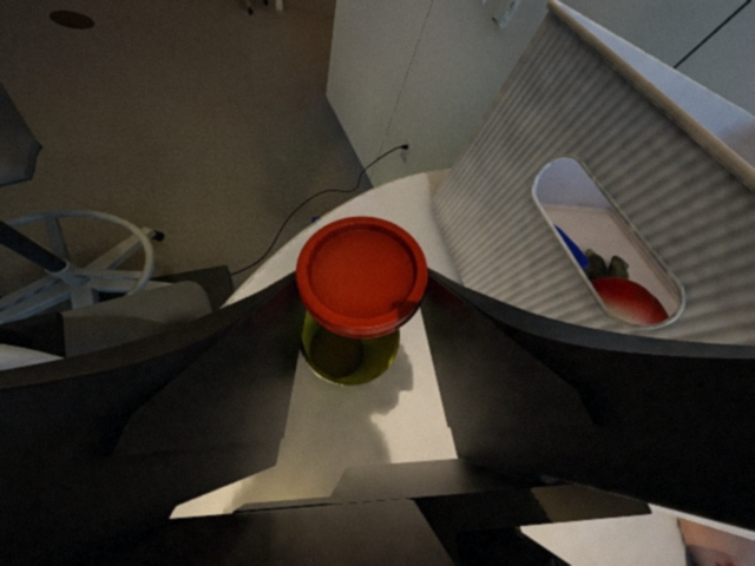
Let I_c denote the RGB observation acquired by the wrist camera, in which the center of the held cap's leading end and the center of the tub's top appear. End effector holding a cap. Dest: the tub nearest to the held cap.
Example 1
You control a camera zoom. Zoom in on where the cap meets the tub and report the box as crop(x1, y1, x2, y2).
crop(220, 170, 460, 410)
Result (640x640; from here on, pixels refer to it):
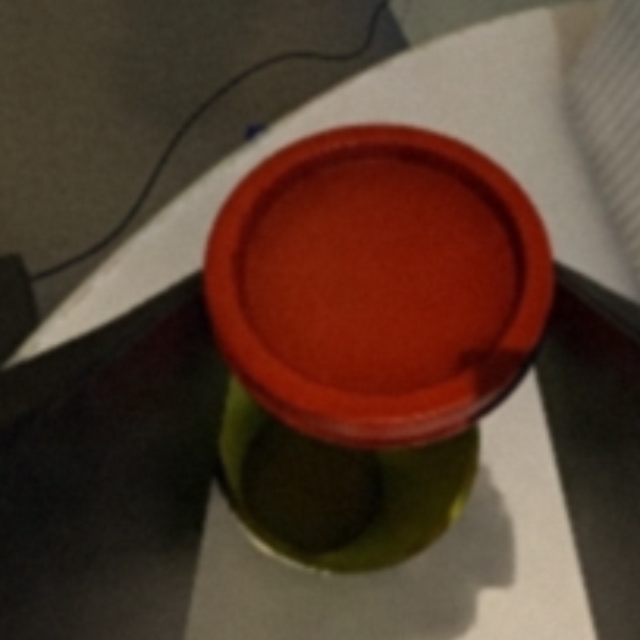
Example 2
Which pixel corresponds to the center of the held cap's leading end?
[382, 281]
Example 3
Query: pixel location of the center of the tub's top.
[352, 422]
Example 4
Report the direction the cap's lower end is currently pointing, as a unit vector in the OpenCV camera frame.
[-0.05, 0.47, 0.88]
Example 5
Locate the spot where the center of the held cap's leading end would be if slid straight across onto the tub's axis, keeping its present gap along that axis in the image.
[384, 380]
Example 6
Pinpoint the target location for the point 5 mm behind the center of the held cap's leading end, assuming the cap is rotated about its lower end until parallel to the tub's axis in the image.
[390, 267]
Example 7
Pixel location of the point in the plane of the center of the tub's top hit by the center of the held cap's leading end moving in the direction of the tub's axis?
[353, 336]
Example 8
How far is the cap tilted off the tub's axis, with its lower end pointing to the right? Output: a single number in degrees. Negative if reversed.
+15
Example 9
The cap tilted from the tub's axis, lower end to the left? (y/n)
no
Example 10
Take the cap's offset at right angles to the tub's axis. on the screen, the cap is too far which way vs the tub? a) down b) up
b
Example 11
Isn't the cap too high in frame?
Yes
